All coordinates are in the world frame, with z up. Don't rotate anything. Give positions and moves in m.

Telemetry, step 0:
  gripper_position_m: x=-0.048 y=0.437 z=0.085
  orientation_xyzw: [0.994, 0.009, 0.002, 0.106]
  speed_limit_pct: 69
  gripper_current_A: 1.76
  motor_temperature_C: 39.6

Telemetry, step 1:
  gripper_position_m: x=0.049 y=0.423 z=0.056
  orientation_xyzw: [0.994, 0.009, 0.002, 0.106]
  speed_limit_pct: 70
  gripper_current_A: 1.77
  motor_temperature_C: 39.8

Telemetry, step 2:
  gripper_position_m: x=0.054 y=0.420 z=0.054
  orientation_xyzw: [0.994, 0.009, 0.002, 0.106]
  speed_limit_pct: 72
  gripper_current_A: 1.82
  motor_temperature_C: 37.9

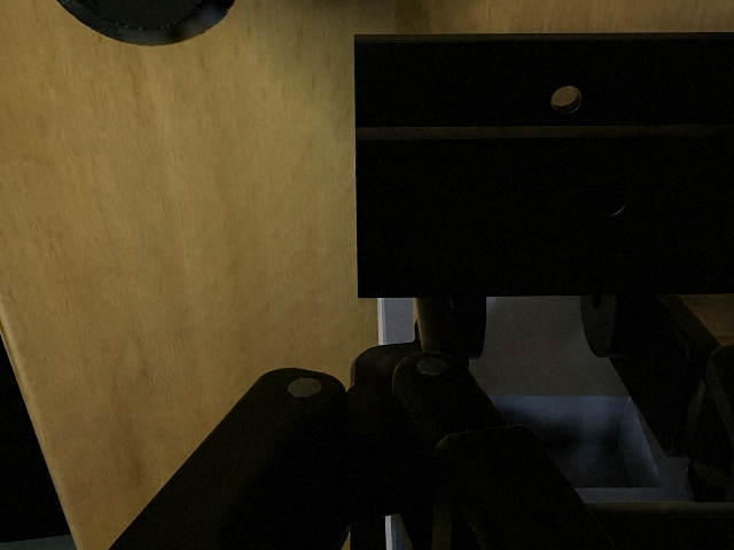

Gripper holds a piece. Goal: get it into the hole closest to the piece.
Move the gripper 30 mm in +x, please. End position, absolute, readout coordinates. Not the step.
x=0.084 y=0.420 z=0.054
